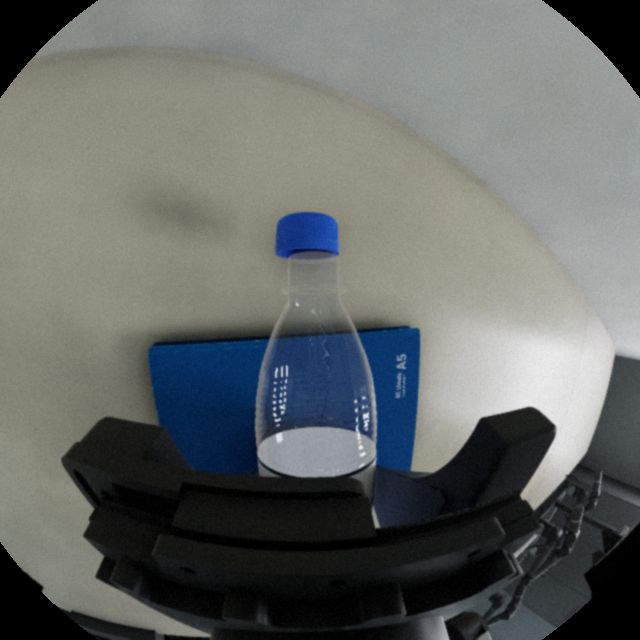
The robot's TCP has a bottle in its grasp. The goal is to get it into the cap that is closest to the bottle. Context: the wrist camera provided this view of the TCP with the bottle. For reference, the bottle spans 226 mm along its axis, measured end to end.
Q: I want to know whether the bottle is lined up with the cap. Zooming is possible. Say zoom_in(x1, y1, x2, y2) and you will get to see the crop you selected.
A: zoom_in(160, 220, 420, 480)
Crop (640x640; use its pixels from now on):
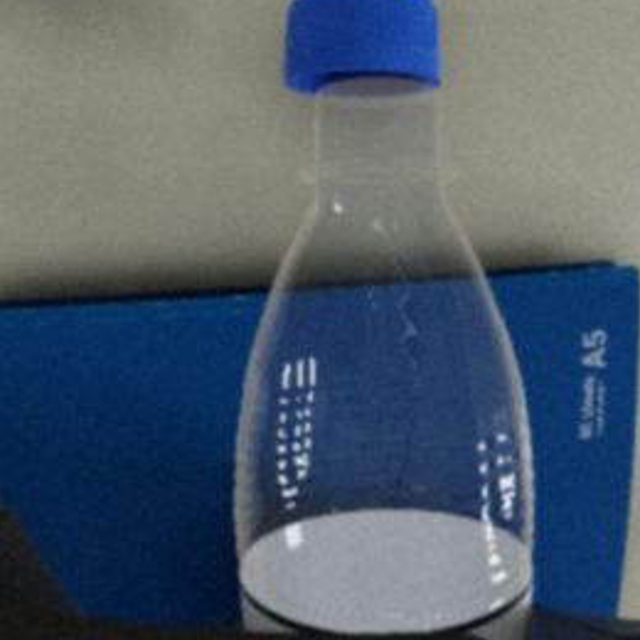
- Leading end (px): (377, 93)
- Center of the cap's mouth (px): (362, 84)
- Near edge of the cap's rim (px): (361, 70)
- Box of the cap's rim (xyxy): [297, 70, 426, 95]
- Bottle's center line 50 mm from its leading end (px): (381, 340)
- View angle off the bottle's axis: 75.1 degrees
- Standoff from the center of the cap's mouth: 1.5 mm
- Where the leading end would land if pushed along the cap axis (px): (377, 86)
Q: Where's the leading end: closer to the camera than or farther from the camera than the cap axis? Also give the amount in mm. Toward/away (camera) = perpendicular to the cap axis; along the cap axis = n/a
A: Hard to tell from this view: probably between 3.0 mm closer and 8.0 mm farther. I'd look again from closer, or from another side.
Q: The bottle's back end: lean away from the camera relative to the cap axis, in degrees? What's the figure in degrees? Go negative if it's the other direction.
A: -4.4
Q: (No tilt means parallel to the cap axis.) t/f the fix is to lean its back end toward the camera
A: false
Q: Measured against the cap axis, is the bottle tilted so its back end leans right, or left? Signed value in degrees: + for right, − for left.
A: +0.7
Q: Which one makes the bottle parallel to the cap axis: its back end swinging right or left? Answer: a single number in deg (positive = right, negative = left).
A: -0.7
